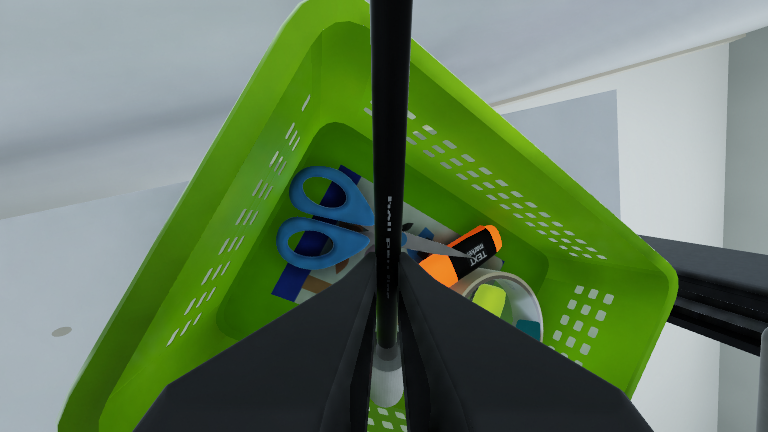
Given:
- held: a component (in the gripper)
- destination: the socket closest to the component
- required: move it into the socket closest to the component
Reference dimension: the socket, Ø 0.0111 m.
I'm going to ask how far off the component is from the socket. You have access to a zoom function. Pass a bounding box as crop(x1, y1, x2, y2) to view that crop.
crop(340, 290, 440, 390)
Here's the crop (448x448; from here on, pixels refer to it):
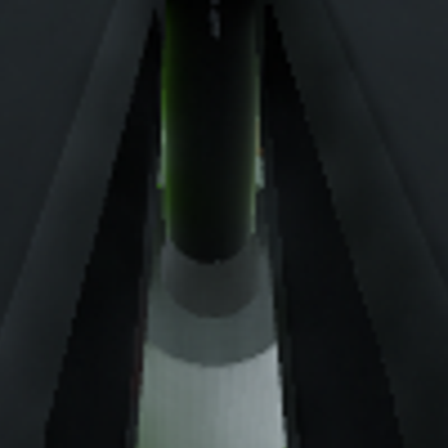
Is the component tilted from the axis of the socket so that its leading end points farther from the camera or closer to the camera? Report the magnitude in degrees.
4 degrees closer
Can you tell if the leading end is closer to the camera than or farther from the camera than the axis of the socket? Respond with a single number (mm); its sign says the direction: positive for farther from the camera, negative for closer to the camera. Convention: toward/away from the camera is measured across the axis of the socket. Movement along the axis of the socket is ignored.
+2.0
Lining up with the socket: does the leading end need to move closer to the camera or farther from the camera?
closer
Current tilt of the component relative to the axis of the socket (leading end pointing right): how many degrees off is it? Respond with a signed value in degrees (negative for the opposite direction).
+1
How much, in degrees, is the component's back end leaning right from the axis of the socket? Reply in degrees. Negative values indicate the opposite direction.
-1
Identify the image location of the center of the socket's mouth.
(212, 263)
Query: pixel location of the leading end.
(209, 225)
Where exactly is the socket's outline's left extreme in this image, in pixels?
(159, 259)
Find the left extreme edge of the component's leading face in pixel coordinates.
(165, 223)
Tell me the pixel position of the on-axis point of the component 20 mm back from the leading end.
(211, 103)
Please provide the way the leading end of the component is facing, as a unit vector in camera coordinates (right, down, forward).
[0.00, 0.84, 0.54]
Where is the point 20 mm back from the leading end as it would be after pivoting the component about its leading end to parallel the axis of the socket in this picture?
(214, 117)
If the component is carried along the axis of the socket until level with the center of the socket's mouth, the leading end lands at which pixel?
(208, 244)
